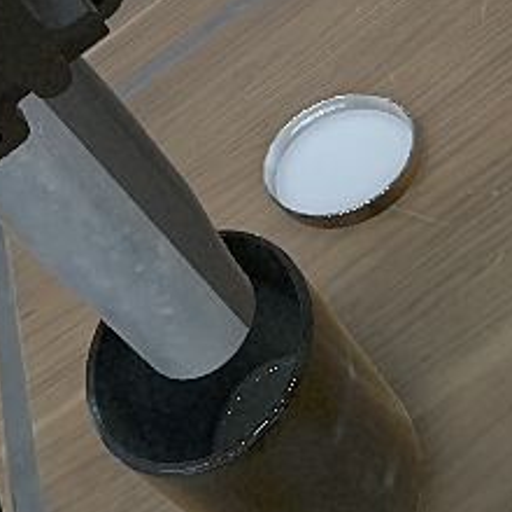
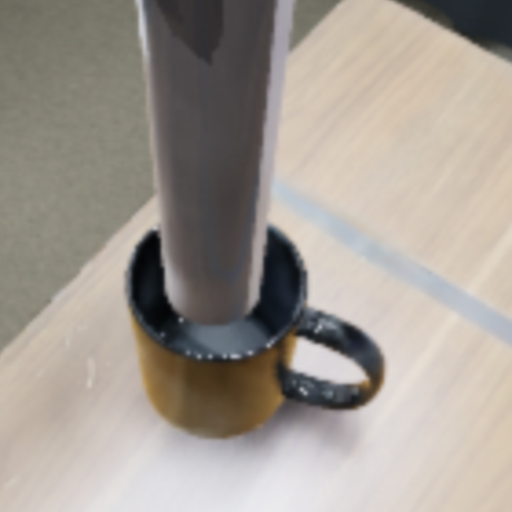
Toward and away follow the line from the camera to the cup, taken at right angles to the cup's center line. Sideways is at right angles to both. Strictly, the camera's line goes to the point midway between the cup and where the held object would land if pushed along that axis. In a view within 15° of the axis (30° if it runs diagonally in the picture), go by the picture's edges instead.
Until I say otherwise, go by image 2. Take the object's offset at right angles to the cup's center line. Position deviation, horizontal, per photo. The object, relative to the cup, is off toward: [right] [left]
Left
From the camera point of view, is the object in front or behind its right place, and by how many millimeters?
In front, 6.5 mm
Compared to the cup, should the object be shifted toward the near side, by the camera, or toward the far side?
Toward the far side, 6.5 mm.
